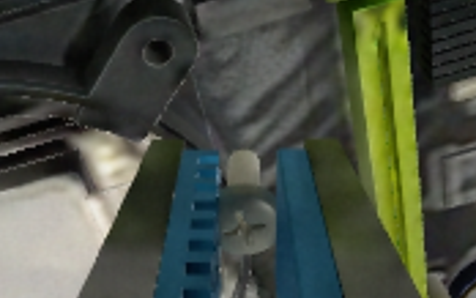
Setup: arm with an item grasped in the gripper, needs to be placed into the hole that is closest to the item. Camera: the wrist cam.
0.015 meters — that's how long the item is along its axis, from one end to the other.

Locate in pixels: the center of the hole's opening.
(158, 52)
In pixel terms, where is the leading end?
(243, 161)
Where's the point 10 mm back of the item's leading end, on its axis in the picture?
(244, 203)
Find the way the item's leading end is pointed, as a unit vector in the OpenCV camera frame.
[0.04, -0.51, 0.86]
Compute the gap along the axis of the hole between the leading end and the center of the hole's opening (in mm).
24.2
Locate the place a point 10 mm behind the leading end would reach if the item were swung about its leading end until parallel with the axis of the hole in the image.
(261, 214)
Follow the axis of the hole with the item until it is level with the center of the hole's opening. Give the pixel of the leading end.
(210, 61)
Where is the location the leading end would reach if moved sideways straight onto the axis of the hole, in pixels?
(183, 154)
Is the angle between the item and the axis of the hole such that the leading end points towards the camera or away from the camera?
Away
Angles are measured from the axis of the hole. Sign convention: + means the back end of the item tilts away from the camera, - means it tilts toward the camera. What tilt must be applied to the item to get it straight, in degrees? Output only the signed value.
+12.5
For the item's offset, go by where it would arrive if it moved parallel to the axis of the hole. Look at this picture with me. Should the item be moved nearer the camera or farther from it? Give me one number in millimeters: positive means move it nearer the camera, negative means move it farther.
+3.9 mm
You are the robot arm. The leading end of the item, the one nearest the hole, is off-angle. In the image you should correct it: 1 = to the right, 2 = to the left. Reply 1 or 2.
2
